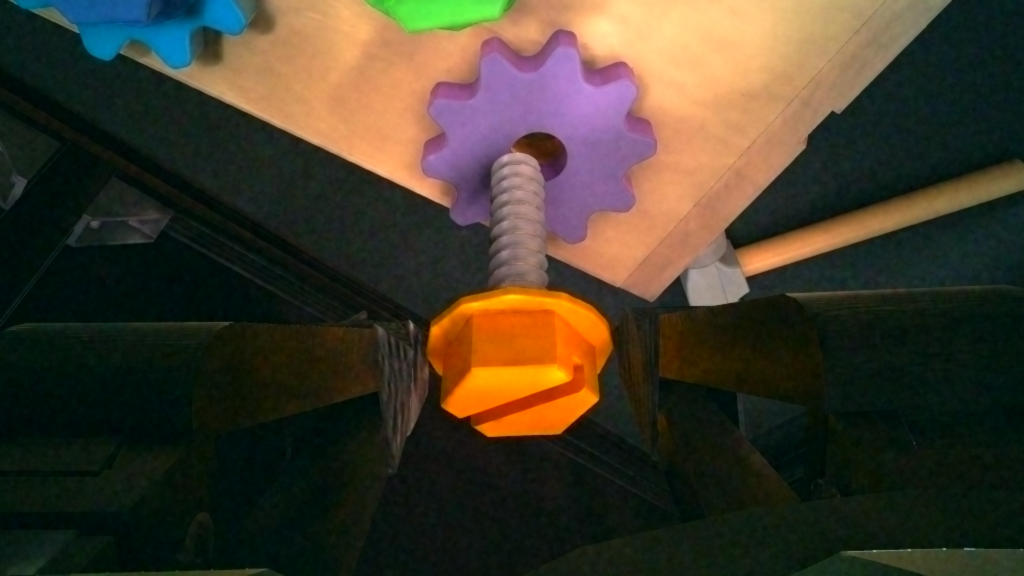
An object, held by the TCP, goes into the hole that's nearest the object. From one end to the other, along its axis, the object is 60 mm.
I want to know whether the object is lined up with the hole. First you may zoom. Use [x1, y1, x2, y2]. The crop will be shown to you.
[370, 70, 650, 350]
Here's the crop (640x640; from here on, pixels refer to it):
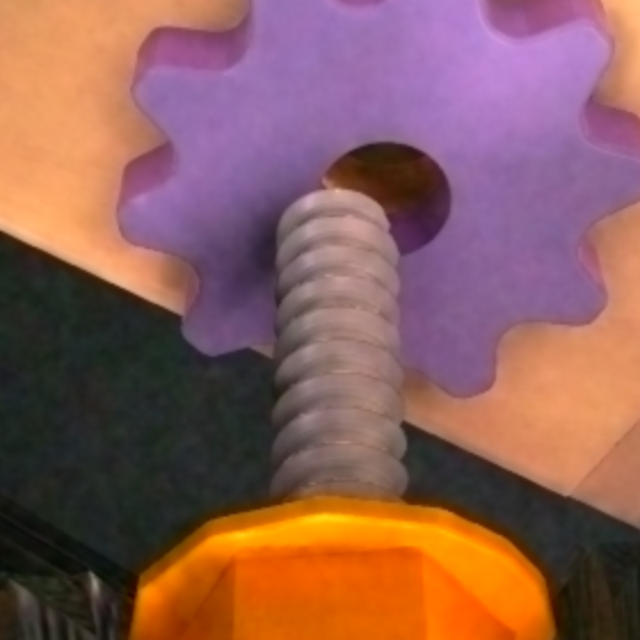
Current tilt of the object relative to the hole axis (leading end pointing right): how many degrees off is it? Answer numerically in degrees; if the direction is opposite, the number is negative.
1
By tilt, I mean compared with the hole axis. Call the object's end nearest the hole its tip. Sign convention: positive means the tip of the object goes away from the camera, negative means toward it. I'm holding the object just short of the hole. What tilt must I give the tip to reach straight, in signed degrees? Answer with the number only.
10
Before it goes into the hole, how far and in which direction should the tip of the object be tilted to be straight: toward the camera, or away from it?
10° away from the camera
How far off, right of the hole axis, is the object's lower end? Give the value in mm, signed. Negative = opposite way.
-5
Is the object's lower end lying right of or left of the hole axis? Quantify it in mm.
Left, 5 mm
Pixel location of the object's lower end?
(333, 226)
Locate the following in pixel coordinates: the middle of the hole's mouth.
(384, 202)
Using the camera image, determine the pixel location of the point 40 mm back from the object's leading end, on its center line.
(335, 554)
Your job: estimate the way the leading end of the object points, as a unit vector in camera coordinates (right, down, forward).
[0.00, -0.78, 0.62]
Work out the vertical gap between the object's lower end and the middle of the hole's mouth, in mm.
4 mm
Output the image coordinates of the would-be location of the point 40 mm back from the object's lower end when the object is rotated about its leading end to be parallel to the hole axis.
(337, 497)
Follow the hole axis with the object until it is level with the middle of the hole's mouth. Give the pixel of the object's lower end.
(332, 203)
